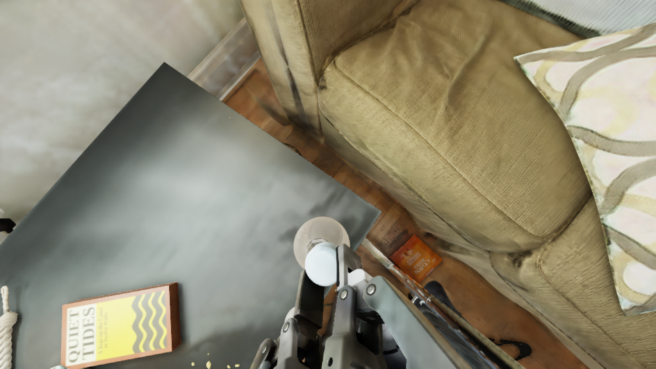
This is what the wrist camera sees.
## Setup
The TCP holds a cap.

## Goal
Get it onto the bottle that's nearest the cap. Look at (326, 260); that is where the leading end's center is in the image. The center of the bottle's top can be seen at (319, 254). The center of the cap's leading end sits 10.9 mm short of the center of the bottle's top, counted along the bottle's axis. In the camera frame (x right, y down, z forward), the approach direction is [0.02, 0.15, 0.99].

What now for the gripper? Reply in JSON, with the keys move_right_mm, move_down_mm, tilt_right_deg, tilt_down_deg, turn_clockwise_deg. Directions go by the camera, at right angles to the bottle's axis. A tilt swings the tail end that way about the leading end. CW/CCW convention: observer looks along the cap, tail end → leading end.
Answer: {"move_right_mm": -7.0, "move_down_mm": -3.1, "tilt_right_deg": 9, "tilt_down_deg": -6, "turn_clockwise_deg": 0}
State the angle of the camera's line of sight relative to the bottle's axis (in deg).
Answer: 11 degrees
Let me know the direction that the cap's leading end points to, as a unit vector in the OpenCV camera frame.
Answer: [0.18, 0.04, 0.98]
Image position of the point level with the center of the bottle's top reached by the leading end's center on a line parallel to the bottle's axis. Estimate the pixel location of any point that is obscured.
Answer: (327, 257)
